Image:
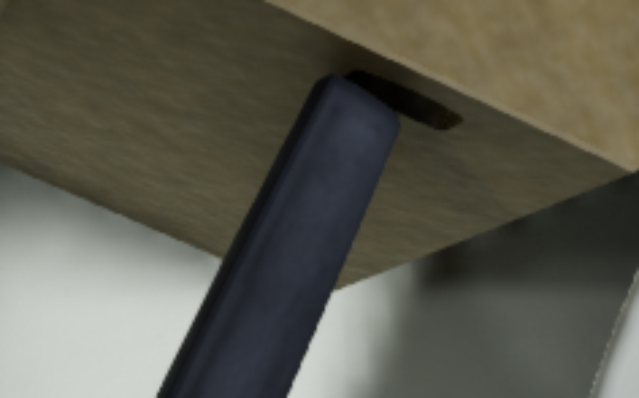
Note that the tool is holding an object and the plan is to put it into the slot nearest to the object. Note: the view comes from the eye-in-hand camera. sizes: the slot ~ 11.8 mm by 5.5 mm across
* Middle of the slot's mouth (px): [402, 100]
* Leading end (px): [364, 92]
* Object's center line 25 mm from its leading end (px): [255, 329]
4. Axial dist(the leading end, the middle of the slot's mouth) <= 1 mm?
Yes
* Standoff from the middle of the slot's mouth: 0.6 mm
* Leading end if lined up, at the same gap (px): [400, 105]
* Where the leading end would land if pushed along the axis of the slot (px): [366, 87]
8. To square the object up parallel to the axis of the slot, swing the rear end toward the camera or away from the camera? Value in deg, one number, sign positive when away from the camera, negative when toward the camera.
0
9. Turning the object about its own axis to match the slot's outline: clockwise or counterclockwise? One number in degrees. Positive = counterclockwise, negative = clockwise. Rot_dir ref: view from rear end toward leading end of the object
10
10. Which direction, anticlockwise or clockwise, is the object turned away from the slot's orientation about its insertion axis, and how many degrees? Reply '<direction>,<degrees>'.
clockwise,10
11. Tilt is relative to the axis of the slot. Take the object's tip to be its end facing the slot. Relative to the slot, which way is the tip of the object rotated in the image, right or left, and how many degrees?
Right, 4 degrees
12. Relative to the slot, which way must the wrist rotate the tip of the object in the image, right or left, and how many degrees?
Left, 4 degrees
